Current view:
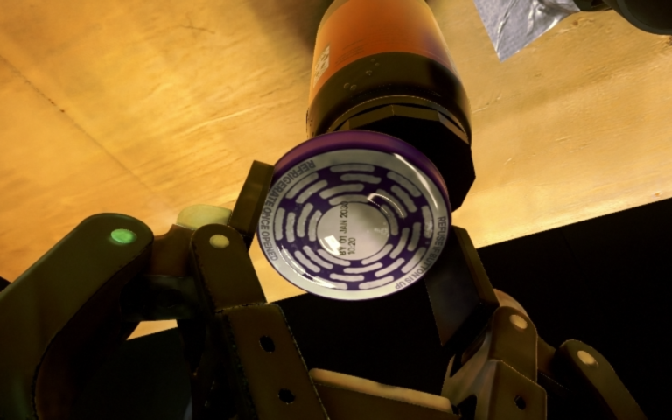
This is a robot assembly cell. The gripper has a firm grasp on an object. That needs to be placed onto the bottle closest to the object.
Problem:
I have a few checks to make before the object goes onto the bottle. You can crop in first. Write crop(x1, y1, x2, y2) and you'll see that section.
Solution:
crop(190, 40, 560, 410)
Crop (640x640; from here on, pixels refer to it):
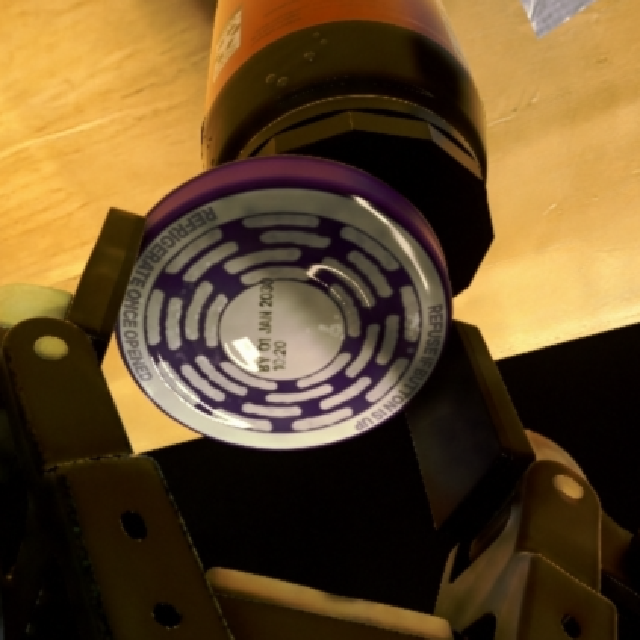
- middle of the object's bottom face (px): (281, 307)
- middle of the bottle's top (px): (355, 248)
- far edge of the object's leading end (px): (296, 424)
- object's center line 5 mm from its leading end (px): (281, 322)
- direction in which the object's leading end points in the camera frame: [0.01, -0.57, 0.82]

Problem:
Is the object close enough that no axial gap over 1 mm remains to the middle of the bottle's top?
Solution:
no
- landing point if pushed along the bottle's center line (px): (279, 251)

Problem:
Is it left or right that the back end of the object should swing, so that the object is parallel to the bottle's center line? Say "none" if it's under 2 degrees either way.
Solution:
none

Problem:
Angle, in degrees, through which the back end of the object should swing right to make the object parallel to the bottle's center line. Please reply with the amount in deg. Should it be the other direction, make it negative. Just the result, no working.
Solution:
-1.2

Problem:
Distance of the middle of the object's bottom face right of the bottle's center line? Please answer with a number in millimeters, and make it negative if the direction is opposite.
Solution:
-16.5

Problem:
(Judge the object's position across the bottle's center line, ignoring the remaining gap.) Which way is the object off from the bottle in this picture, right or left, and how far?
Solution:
Left, 16.5 mm

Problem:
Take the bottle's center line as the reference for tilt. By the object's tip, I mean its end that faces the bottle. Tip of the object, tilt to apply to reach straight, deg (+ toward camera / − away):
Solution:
10.6°
